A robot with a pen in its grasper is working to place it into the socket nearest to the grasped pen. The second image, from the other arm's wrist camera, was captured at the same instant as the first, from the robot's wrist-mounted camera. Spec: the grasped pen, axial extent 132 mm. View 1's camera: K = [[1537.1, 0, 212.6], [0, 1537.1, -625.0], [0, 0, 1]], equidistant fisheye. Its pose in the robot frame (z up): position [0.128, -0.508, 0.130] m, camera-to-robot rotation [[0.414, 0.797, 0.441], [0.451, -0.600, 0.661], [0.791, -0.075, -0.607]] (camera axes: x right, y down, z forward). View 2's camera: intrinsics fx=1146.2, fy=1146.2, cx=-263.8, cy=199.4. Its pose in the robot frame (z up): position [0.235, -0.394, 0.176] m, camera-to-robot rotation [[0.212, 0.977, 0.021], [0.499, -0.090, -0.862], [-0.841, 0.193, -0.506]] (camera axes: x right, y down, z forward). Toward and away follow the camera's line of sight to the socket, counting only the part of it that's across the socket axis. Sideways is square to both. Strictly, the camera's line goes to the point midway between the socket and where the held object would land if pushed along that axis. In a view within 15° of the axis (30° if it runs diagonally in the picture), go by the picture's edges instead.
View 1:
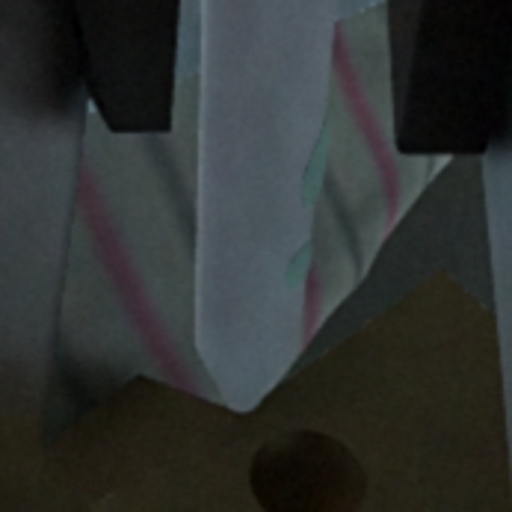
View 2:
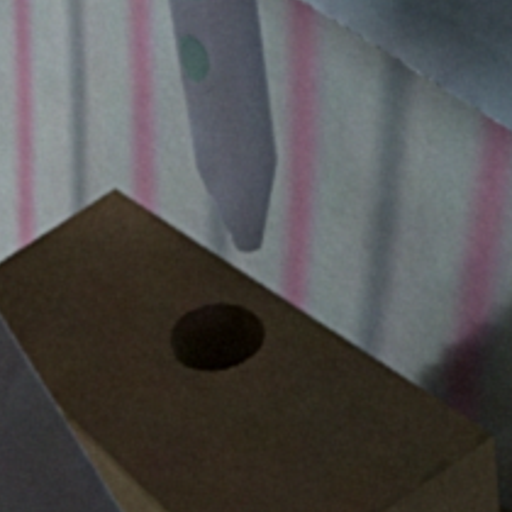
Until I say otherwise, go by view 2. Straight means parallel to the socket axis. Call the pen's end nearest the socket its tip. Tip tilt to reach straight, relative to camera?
9° away from the camera.
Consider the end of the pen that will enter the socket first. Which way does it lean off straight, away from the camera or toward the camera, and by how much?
Toward the camera, 9°
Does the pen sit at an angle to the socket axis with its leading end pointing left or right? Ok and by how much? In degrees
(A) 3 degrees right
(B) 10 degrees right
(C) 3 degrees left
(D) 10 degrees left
C
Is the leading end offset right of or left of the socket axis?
Right
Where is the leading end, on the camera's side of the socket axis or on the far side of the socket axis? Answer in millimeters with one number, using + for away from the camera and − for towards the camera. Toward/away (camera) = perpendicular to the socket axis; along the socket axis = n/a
7.0
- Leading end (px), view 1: [242, 398]
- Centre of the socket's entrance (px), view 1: [309, 479]
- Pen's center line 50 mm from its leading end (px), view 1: [265, 67]
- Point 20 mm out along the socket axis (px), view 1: [361, 393]
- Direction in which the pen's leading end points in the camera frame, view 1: [-0.02, 0.92, 0.40]
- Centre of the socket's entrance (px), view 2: [215, 336]
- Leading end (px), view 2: [248, 245]
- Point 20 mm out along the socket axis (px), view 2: [185, 218]
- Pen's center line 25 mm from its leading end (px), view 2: [221, 64]
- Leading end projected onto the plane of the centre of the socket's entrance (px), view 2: [258, 288]
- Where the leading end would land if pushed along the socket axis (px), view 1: [227, 430]
